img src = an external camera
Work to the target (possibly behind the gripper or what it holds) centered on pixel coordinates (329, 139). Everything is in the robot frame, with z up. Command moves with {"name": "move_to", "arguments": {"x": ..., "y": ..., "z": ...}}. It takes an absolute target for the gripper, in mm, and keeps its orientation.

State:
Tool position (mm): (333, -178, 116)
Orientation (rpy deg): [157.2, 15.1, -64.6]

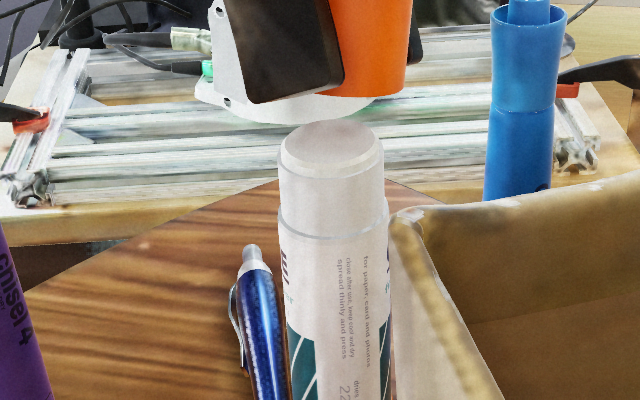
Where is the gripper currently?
(333, -178, 116)
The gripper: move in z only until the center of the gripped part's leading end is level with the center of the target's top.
{"name": "move_to", "arguments": {"x": 333, "y": -178, "z": 103}}
